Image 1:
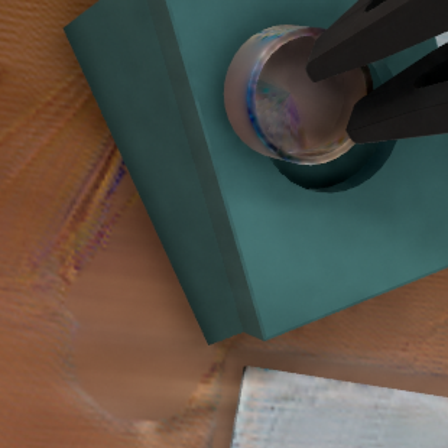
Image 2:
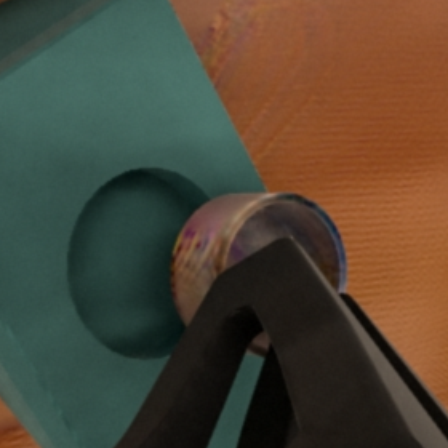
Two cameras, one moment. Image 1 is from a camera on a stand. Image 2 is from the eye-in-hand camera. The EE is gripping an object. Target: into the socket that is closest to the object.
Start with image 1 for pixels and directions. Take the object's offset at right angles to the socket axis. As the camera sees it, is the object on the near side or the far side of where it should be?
the near side

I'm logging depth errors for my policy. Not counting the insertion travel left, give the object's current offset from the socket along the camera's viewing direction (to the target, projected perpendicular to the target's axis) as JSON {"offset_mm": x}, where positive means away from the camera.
{"offset_mm": -13.3}

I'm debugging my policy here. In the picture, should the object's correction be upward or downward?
Downward
